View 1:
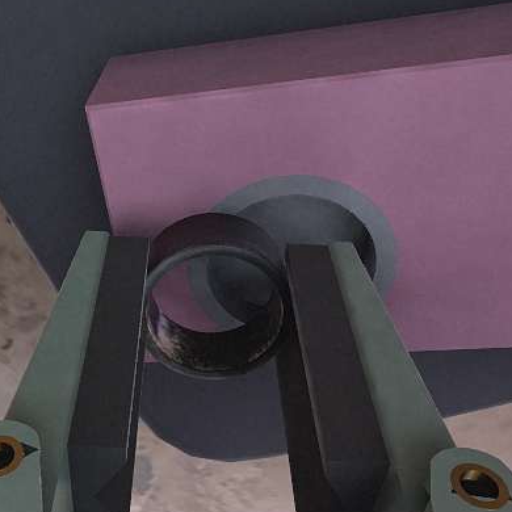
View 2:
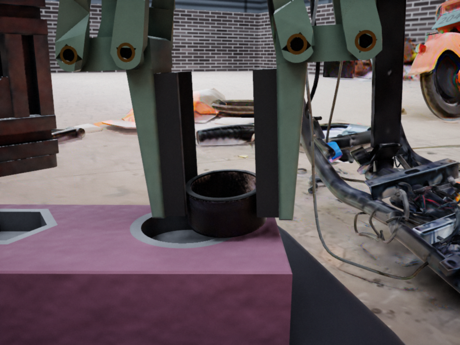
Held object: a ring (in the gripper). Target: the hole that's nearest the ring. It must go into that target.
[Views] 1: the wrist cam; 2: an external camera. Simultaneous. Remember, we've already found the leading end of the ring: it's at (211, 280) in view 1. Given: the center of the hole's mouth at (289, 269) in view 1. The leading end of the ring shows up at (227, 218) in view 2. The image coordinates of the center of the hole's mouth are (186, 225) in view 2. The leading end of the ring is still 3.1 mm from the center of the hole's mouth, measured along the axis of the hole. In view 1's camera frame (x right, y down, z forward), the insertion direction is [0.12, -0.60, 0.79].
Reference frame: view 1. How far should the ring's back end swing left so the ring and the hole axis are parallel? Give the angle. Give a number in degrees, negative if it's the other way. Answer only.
4
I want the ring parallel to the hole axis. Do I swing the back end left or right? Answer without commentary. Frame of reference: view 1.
left
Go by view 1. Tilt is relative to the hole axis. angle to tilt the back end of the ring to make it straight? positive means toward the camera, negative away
-7°
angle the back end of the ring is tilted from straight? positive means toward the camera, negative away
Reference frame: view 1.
+7°
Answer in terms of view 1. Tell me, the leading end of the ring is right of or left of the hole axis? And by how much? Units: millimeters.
16 mm left
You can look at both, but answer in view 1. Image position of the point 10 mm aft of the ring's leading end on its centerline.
(213, 304)
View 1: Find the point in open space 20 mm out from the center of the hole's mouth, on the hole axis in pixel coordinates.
(296, 332)
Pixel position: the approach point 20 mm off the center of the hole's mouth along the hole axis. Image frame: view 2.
(185, 174)
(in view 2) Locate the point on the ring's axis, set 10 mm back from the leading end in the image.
(225, 194)
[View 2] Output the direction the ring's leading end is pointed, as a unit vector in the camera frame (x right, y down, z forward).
[0.07, 0.93, 0.37]
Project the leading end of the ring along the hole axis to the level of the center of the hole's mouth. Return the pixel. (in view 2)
(227, 226)
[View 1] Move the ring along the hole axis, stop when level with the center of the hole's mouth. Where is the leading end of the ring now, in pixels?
(212, 271)
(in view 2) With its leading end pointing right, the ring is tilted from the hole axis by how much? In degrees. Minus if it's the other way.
5
